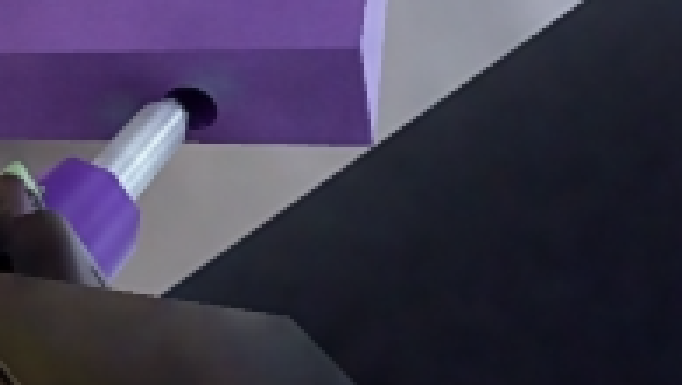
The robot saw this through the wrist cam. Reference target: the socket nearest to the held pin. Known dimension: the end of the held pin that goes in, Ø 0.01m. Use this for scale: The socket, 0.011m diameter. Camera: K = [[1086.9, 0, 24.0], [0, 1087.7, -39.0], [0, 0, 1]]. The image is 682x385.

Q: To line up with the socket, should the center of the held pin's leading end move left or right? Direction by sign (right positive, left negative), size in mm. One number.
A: 3
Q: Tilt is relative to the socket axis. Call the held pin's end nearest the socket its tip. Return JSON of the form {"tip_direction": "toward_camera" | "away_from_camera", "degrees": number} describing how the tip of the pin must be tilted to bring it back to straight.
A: {"tip_direction": "toward_camera", "degrees": 7.9}
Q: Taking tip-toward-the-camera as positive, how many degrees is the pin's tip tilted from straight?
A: -7.9 degrees
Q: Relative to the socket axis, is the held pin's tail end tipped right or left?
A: left
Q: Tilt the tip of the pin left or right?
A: Left
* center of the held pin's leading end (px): [173, 112]
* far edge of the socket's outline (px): [184, 127]
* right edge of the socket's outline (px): [217, 116]
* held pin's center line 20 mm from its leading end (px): [129, 162]
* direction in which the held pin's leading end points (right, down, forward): [0.51, -0.34, 0.79]
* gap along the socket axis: 3 mm
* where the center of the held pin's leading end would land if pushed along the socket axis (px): [176, 102]
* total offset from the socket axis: 3 mm
